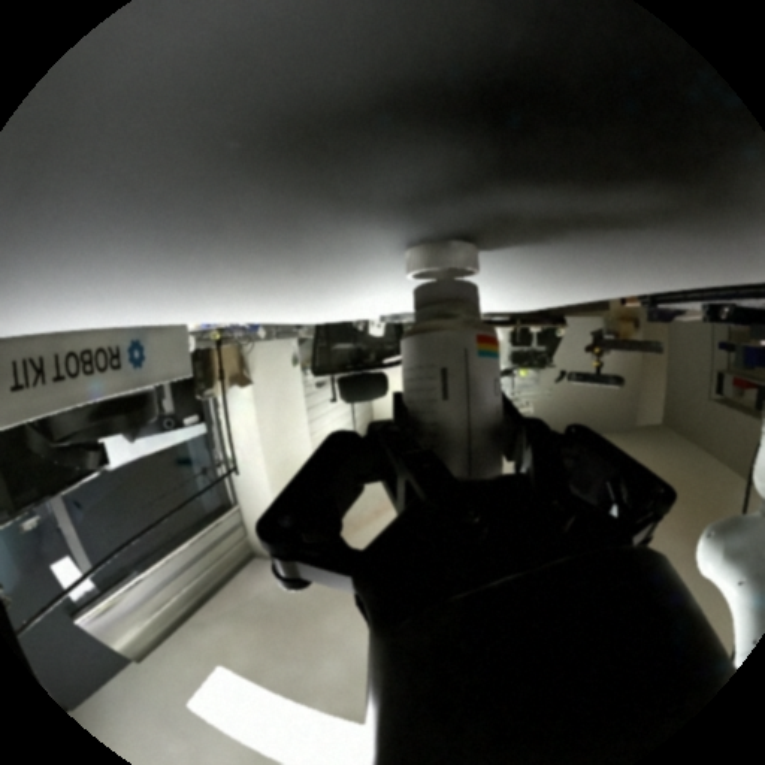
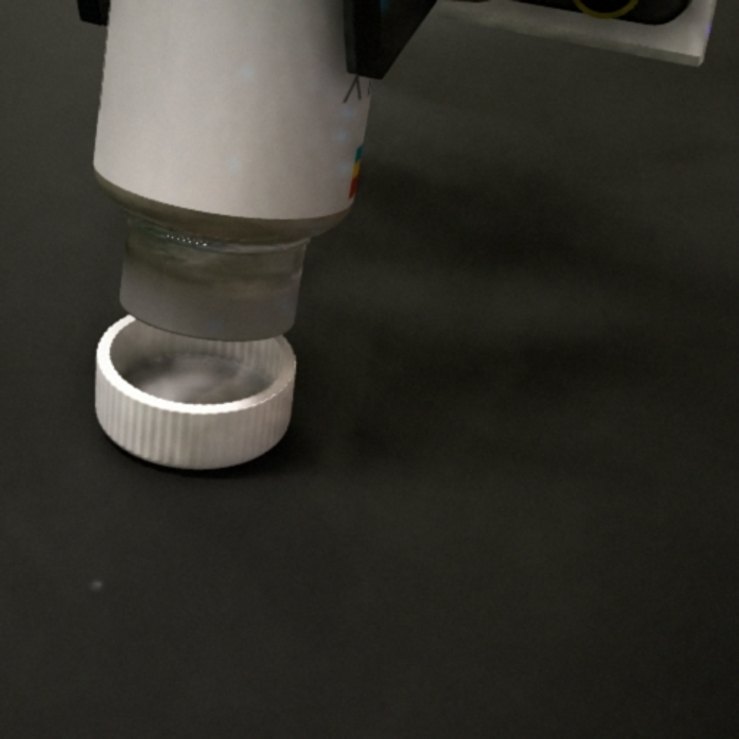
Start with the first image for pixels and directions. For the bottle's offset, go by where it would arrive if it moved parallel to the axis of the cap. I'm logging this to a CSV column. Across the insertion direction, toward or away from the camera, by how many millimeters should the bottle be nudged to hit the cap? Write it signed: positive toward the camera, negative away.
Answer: -3.0
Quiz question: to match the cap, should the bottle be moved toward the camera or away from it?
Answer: Away from it
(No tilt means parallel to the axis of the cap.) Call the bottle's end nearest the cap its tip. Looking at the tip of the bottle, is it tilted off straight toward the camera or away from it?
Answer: Away
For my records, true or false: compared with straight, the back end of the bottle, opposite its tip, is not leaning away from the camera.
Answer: True
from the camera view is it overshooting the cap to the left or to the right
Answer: to the right
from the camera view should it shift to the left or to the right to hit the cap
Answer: to the left
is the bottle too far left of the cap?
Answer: no
